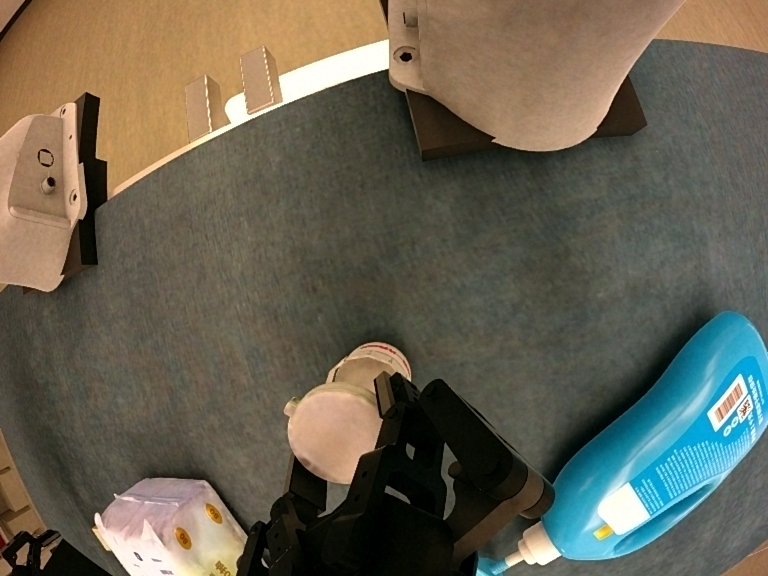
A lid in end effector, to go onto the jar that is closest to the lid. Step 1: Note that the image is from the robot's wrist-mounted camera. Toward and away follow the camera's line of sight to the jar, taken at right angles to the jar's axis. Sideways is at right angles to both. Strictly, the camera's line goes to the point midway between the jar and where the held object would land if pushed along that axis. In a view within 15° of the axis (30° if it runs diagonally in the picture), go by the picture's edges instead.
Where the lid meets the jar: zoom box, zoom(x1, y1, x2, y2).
zoom(250, 280, 430, 460)
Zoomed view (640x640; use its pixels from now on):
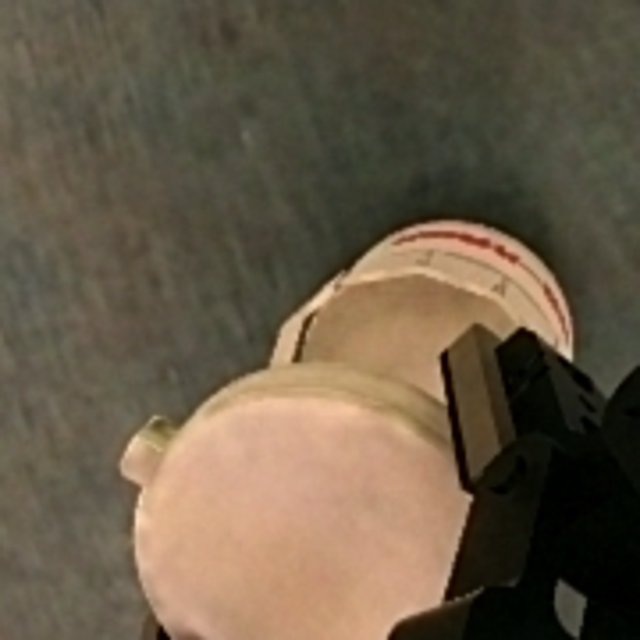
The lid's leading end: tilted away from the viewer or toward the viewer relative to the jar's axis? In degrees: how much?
2° away
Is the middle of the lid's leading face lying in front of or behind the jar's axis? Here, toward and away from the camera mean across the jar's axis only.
Behind
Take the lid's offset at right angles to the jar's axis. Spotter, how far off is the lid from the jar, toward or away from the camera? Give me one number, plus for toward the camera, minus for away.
-10.0 mm
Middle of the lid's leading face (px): [335, 529]
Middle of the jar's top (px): [411, 416]
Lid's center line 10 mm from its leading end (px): [320, 559]
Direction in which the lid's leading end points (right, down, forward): [0.10, -0.04, 0.99]
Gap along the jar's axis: 27.5 mm
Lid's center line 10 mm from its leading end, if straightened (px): [318, 560]
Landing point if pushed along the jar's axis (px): [373, 458]
